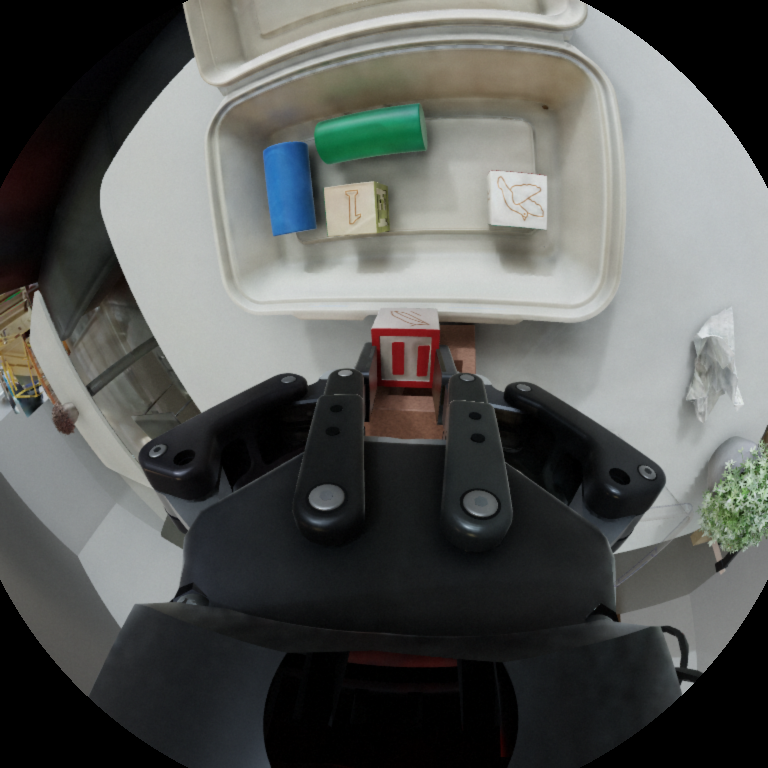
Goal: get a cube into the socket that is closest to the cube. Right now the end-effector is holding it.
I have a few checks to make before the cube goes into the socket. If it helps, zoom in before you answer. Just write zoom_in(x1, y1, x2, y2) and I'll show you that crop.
zoom_in(300, 210, 530, 440)
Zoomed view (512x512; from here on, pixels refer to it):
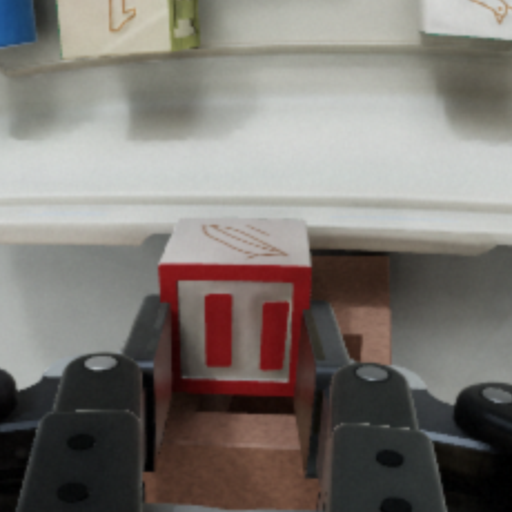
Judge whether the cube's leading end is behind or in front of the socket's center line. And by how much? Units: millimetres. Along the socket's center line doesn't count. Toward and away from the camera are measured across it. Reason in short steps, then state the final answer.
Leading end at (238, 360), socket at (285, 370)
Gap along the axis ≈ 3.7 mm
Pushed straight in, it lands at (240, 373)
Its miss has a component of 1.1 px away from the viewer
Scale that way ≈ 2.28 px/mm
Offset = 1.1 / 2.28 = 0.5 mm
=> behind, 0.5 mm
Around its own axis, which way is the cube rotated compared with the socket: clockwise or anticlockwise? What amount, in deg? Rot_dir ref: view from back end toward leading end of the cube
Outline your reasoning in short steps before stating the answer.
Across its leading end, its midline runs from (175, 358) to (302, 362)
Matched to the socket, that would run from (177, 354) to (302, 366)
So it's rolled about 8° anticlockwise
=> anticlockwise, 8 deg
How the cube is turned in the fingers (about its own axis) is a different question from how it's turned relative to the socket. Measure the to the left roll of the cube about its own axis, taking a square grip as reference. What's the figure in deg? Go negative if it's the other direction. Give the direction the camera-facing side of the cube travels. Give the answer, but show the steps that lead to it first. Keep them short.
Across its leading end, its midline runs from (175, 358) to (302, 362)
Square in the fingers, that would run from (175, 359) to (302, 360)
So it's rolled about 3° to the left
=> 3
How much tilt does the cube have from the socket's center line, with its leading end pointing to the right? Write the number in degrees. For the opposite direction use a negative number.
-6
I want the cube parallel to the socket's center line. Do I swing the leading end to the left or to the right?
right
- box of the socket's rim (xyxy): [196, 333, 362, 417]
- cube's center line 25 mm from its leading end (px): (238, 259)
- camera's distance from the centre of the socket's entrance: 15.5 cm
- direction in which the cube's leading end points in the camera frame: [0.04, 0.85, 0.53]
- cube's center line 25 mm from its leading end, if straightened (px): (227, 261)
